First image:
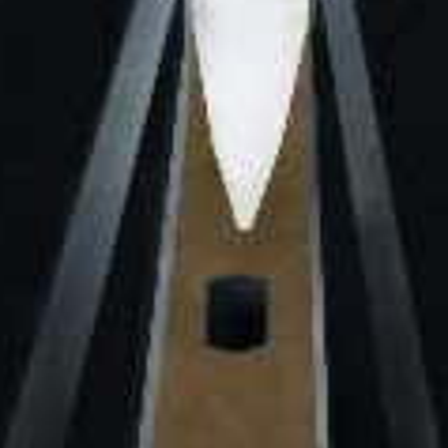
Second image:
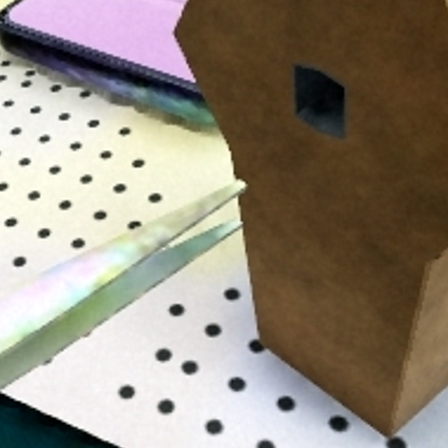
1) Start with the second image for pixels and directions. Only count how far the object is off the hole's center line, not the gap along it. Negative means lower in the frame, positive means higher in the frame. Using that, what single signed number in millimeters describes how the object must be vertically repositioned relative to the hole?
+4.3 mm
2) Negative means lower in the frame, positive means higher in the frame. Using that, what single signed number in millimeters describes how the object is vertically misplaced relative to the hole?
-4.3 mm
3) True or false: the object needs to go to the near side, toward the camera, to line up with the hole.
True
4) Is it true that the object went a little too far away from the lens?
Yes
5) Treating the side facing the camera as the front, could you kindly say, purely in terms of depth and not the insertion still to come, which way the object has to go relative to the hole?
Toward the front
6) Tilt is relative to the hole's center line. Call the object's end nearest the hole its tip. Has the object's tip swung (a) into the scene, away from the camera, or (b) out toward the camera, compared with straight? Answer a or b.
a
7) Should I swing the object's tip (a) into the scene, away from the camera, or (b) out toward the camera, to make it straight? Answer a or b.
b
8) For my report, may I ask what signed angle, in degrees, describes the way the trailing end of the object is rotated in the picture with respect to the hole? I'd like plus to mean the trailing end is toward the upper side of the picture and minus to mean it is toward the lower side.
+6°
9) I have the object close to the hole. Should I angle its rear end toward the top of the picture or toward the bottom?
Bottom
